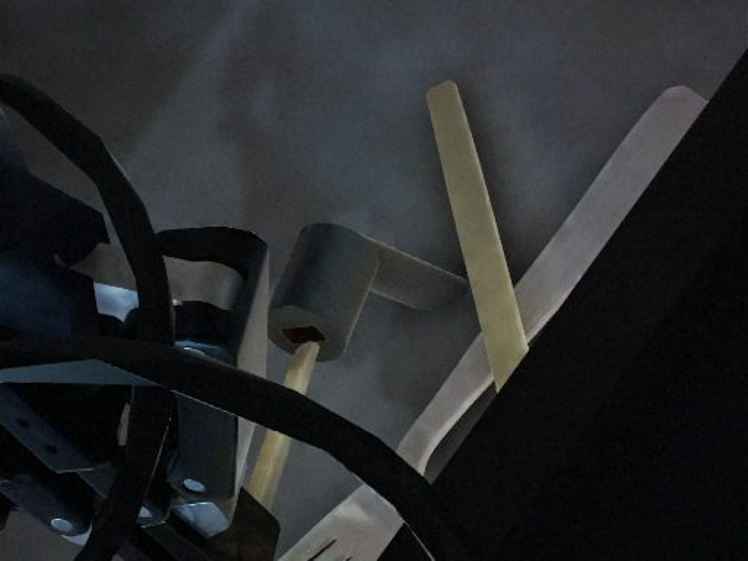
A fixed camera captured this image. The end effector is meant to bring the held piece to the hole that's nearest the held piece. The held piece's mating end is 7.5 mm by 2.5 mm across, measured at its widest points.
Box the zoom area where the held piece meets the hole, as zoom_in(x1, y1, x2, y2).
zoom_in(220, 280, 370, 430)
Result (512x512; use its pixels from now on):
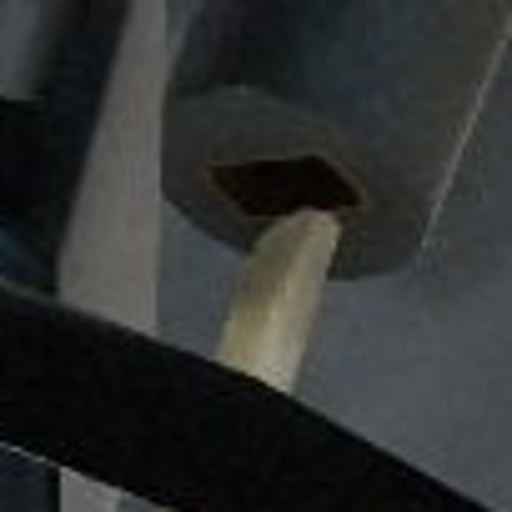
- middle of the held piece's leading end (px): (302, 223)
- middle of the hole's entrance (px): (284, 186)
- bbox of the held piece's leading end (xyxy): [257, 196, 347, 249]
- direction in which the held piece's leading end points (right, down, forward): [0.25, -0.76, 0.61]
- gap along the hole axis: 0.36 cm
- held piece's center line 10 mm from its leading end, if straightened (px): (255, 337)
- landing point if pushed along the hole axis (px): (319, 182)

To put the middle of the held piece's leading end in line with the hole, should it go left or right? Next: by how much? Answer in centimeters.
left, 0.21 cm

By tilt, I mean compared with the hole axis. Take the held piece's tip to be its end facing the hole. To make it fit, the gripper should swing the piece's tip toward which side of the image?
Right

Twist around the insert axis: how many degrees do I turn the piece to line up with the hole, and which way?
18°, clockwise

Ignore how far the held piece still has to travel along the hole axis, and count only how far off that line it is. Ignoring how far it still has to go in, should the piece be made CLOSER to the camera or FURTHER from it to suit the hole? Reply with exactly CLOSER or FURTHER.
FURTHER
